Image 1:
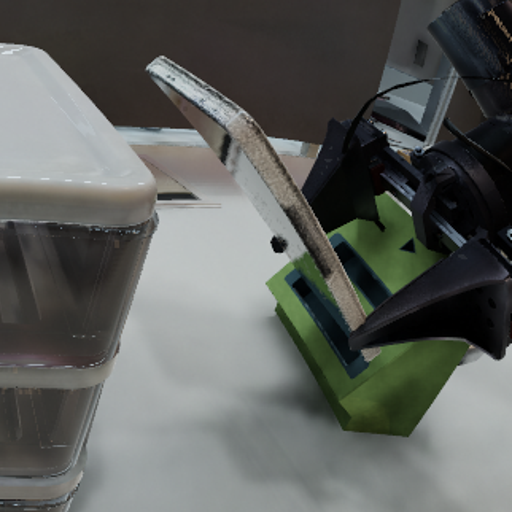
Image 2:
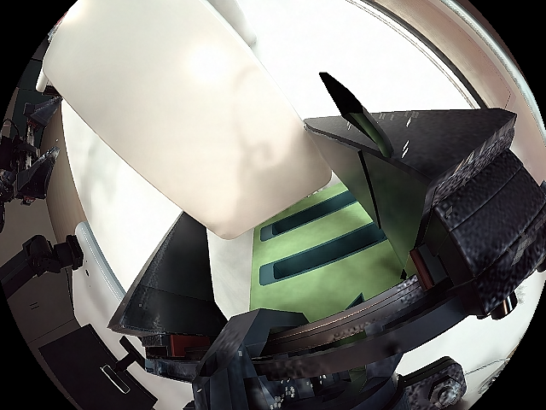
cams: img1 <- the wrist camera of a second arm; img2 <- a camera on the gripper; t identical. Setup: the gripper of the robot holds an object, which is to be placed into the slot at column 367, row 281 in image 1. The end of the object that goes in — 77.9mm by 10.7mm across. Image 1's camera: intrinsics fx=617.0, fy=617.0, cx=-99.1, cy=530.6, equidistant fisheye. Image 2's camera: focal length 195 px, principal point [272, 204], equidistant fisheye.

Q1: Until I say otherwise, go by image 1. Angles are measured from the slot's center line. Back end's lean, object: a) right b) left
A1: a
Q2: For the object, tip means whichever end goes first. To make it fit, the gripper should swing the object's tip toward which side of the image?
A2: Right
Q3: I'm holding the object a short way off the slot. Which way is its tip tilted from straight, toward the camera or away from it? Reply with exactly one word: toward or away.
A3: away
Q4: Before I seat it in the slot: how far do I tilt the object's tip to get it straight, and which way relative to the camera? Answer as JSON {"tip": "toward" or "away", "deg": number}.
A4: {"tip": "toward", "deg": 6}
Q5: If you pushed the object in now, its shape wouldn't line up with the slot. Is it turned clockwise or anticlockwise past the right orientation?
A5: It's turned anticlockwise past it.
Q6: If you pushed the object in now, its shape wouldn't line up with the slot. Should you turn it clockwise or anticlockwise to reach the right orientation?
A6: Turn it clockwise.
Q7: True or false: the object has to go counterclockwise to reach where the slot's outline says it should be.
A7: False.
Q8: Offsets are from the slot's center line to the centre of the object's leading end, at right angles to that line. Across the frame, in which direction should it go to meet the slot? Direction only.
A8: right
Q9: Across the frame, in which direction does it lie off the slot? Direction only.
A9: left
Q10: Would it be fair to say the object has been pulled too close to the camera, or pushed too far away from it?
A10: pulled
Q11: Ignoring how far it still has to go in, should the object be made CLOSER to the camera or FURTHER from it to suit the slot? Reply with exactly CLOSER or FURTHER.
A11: FURTHER
